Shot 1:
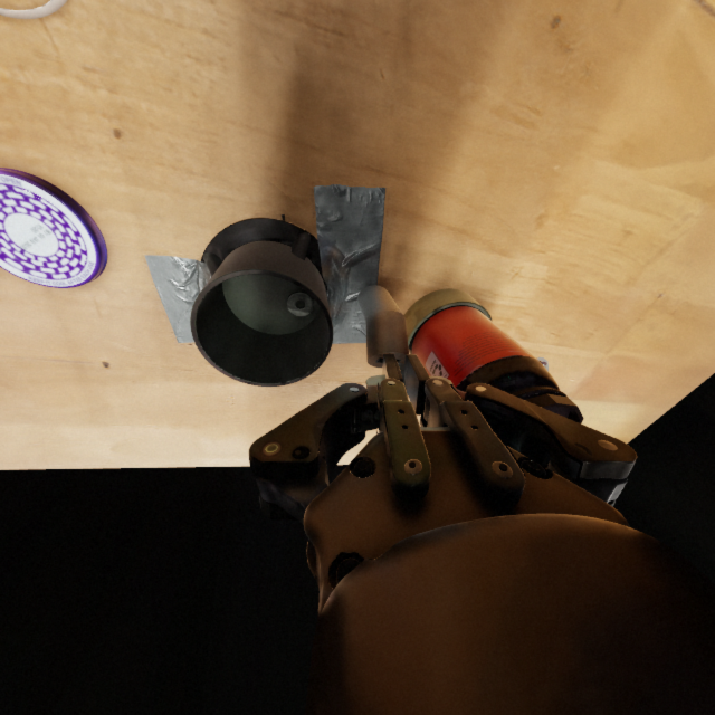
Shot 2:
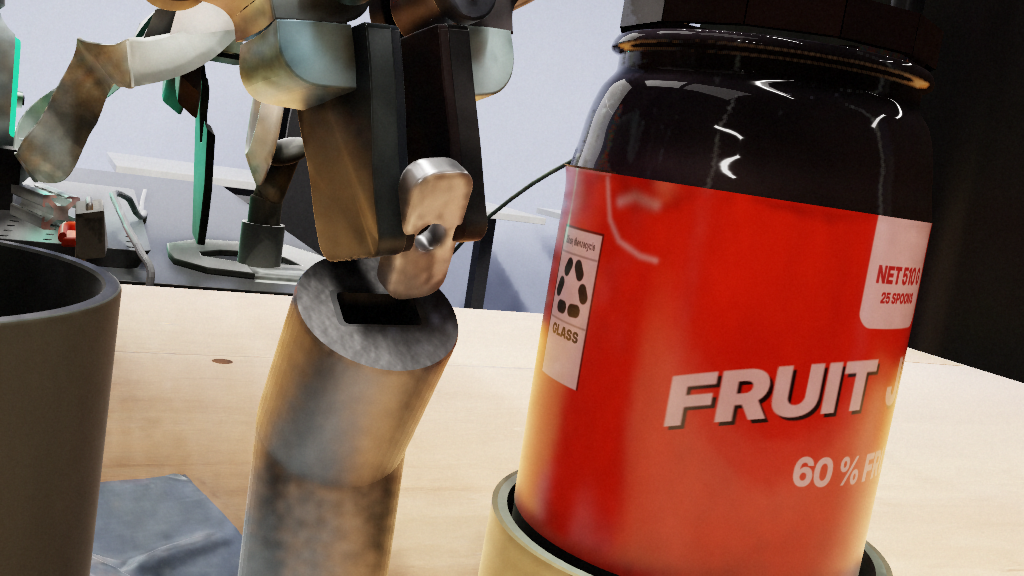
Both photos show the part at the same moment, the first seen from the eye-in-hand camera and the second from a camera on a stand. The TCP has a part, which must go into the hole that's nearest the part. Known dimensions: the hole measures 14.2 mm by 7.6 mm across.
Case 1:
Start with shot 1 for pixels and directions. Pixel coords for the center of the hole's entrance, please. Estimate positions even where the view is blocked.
[388, 361]

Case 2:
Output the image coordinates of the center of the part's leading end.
[396, 363]

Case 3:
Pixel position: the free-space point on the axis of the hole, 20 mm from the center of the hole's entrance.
[389, 389]

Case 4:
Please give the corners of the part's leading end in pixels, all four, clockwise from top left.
[389, 361], [404, 361], [402, 365], [388, 365]

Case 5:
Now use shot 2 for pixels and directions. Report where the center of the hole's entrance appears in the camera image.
[379, 308]

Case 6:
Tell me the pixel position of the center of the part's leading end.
[407, 291]

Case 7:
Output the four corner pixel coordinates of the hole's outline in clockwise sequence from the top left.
[335, 292], [411, 294], [423, 325], [344, 323]

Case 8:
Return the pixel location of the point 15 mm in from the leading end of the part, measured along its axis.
[426, 218]

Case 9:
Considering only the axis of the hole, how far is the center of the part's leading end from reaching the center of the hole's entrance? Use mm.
2.4 mm

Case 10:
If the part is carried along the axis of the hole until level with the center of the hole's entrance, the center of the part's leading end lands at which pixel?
[403, 300]

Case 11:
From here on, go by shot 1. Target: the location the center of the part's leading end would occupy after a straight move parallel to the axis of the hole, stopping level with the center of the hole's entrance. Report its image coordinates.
[396, 360]

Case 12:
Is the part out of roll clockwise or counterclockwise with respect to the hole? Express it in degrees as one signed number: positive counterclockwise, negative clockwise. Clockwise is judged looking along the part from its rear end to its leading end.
12

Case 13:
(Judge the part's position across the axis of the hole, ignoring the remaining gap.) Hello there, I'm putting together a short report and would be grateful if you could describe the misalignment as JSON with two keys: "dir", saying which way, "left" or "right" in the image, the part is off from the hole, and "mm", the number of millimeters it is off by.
{"dir": "right", "mm": 5.4}

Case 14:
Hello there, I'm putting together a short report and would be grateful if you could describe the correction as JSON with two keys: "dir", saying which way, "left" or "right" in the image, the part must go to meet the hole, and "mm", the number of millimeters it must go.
{"dir": "left", "mm": 5.4}

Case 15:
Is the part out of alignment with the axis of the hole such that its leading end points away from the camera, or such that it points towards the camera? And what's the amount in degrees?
8° away

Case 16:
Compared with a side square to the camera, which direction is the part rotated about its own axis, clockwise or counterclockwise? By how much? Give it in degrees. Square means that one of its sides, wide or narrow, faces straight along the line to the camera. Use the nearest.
Unclear from this view: probably between 38° clockwise and 7° clockwise. I'd look again from closer, or from another side.
